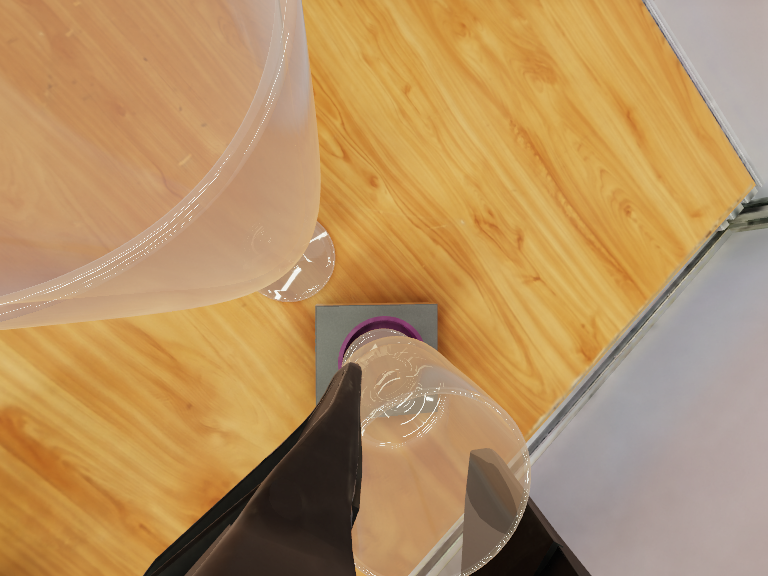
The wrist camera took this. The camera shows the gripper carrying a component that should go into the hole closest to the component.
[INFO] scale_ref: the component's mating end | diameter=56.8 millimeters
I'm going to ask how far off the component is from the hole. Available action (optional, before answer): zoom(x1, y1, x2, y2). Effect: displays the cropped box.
zoom(280, 250, 530, 500)
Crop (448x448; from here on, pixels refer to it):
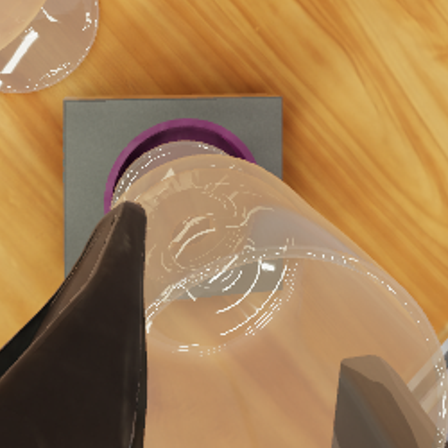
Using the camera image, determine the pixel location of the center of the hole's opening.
x=186, y=199
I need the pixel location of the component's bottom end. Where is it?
x=183, y=210
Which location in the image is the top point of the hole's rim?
x=186, y=126
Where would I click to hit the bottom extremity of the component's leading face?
x=182, y=280
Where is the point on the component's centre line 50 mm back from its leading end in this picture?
x=207, y=267
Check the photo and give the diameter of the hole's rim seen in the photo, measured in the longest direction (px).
149 px
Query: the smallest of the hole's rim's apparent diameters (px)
141 px
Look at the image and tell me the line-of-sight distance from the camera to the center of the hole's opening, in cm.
22.3 cm
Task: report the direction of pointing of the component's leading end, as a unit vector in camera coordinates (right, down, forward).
[-0.15, -0.07, 0.99]
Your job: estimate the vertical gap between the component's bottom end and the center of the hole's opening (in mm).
11.6 mm
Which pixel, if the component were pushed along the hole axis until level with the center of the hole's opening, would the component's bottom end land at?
x=177, y=203
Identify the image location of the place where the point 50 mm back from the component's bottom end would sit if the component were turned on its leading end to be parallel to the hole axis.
x=214, y=256
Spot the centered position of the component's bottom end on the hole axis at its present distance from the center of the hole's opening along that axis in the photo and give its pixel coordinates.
x=191, y=206
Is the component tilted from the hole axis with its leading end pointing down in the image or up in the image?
up
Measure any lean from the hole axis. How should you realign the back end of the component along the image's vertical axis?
Tilt it up
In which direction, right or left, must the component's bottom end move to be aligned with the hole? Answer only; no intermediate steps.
right
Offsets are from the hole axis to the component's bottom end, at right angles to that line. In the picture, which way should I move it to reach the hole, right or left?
right
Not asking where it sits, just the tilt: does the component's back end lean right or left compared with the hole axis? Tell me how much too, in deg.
left, 2°
